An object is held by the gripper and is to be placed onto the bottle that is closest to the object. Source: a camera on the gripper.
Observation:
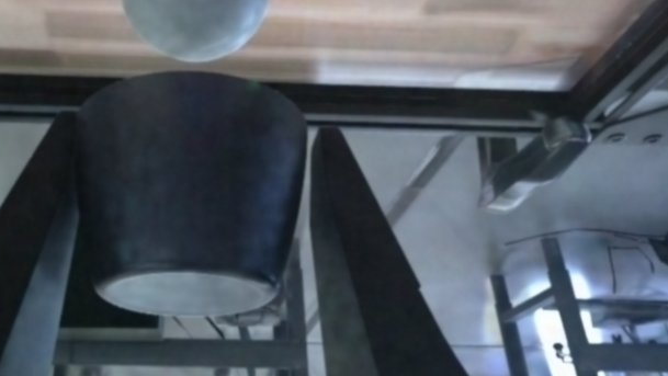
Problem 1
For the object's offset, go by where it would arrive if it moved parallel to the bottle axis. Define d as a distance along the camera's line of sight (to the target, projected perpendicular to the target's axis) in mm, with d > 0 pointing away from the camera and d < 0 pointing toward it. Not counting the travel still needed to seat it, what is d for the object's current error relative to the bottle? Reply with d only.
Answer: 2
